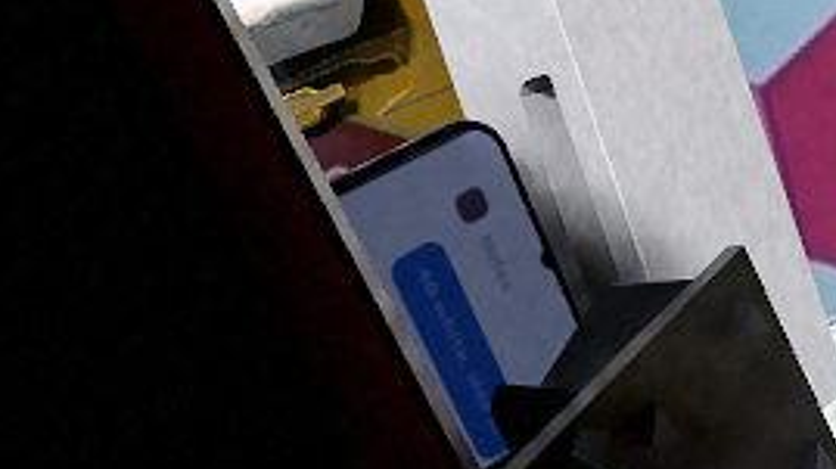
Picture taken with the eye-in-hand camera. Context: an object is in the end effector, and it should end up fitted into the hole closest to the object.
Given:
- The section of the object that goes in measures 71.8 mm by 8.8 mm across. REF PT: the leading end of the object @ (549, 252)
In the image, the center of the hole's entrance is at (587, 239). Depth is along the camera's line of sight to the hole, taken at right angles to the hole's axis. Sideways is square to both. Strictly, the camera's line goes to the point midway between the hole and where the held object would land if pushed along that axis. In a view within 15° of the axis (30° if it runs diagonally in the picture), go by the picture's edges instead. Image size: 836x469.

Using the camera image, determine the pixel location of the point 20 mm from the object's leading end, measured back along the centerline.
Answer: (473, 297)
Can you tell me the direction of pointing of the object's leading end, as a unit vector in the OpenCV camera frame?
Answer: [0.84, -0.43, 0.34]
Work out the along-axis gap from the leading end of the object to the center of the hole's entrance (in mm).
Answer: 6.3 mm
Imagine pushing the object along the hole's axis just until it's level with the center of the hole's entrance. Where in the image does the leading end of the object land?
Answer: (569, 242)
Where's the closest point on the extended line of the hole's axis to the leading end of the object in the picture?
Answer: (566, 250)
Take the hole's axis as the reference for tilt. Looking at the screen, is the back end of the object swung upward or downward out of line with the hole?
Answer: downward
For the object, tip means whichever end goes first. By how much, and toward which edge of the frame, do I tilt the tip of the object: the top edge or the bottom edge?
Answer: 3° toward the bottom edge
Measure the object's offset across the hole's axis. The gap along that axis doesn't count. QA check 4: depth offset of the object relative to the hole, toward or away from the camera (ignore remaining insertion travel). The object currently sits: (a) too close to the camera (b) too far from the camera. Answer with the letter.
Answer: b
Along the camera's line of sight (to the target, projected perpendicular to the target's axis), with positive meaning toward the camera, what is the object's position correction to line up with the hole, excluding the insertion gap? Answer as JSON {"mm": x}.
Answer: {"mm": 6.1}
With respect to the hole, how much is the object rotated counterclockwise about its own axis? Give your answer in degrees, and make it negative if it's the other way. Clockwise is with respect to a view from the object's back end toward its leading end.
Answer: -6
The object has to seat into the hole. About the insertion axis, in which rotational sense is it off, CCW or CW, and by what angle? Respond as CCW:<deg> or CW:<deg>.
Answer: CW:6
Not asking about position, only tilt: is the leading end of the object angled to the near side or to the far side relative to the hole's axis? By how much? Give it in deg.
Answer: Near side, 15 deg
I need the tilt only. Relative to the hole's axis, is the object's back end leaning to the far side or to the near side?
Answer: Far side
